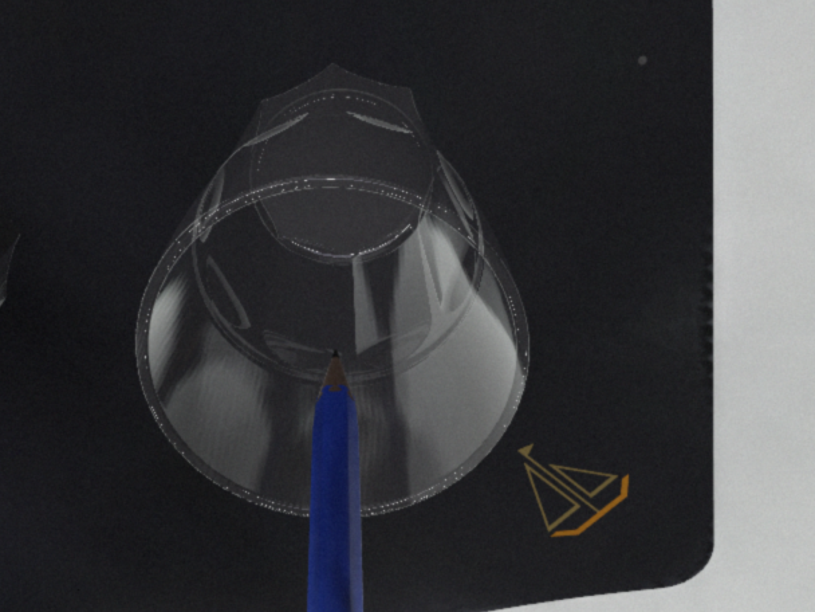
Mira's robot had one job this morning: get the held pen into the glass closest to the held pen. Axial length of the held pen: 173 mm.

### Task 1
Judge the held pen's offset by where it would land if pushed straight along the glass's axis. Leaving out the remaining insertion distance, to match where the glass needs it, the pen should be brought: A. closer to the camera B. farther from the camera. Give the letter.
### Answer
B

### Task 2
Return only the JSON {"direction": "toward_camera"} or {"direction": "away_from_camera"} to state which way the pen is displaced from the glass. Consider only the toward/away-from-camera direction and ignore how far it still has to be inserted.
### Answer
{"direction": "toward_camera"}

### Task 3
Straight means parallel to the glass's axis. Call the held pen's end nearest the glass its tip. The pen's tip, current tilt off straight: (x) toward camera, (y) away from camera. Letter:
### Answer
x

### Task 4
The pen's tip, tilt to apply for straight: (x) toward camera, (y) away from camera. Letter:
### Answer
y

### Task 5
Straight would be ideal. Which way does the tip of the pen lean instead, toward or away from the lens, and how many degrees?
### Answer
Toward the lens, 6°
